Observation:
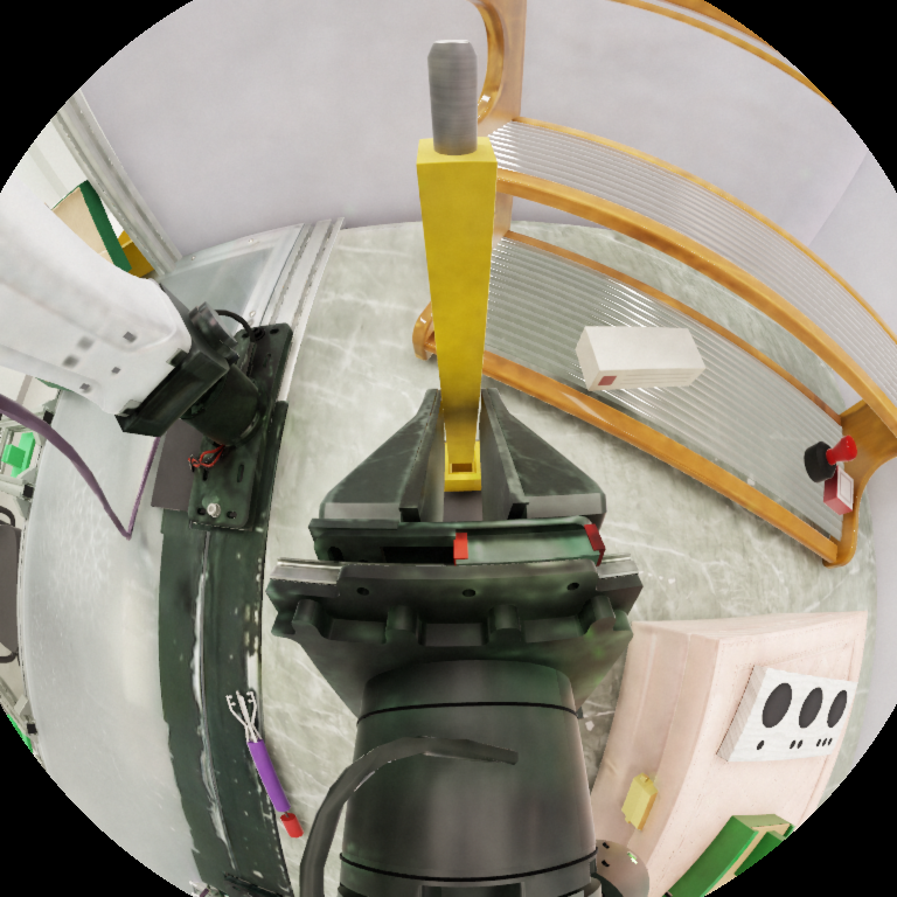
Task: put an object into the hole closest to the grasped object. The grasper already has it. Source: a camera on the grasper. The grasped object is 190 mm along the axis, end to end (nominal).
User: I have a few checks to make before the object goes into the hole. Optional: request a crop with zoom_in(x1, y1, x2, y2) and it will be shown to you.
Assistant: zoom_in(420, 390, 540, 510)
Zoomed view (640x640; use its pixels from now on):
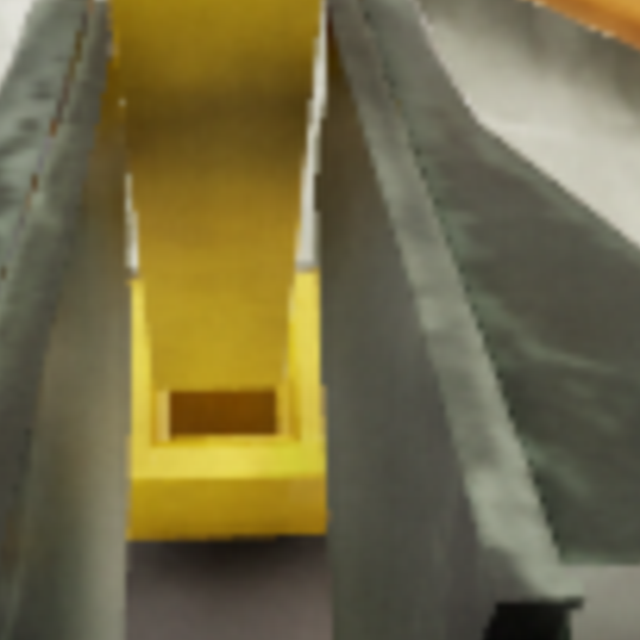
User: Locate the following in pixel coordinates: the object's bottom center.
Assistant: [216, 336]
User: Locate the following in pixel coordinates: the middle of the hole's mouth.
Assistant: [223, 374]
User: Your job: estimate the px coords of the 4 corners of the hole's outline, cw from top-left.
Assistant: [151, 310], [290, 306], [297, 439], [153, 443]
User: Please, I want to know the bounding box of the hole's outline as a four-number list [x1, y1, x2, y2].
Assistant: [151, 306, 297, 443]
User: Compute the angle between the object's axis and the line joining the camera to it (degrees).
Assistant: 19°
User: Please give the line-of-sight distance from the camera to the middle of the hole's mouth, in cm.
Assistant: 22.9 cm
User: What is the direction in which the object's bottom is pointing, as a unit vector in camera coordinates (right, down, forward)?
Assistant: [0.03, 0.35, 0.94]
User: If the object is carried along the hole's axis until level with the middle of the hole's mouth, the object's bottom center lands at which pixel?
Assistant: [218, 397]
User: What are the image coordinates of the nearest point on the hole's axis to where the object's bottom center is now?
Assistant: [221, 310]
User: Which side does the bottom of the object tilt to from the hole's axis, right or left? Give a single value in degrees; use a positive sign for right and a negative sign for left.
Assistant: 0
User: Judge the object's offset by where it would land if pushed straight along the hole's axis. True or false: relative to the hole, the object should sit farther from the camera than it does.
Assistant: True
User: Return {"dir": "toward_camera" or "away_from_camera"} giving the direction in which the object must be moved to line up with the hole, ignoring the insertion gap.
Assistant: {"dir": "away_from_camera"}
